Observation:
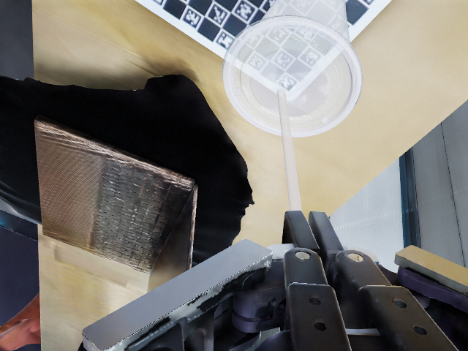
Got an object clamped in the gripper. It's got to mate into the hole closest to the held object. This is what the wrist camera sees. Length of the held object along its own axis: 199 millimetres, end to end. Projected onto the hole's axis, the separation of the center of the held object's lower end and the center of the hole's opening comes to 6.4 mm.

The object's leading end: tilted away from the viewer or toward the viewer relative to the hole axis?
away
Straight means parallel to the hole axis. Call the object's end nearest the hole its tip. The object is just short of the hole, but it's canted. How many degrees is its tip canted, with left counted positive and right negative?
+11°
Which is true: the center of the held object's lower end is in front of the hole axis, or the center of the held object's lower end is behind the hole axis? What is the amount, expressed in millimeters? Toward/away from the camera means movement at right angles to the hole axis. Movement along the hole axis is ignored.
1 mm behind
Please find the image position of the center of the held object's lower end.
[281, 91]
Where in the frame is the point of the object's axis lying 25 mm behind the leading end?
[283, 110]
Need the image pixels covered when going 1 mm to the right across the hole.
1.4
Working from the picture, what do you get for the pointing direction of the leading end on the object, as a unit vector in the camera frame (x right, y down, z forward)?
[0.03, -0.66, 0.75]
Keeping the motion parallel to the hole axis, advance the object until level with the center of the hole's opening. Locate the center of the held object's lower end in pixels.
[282, 86]
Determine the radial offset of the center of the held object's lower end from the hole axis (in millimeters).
4
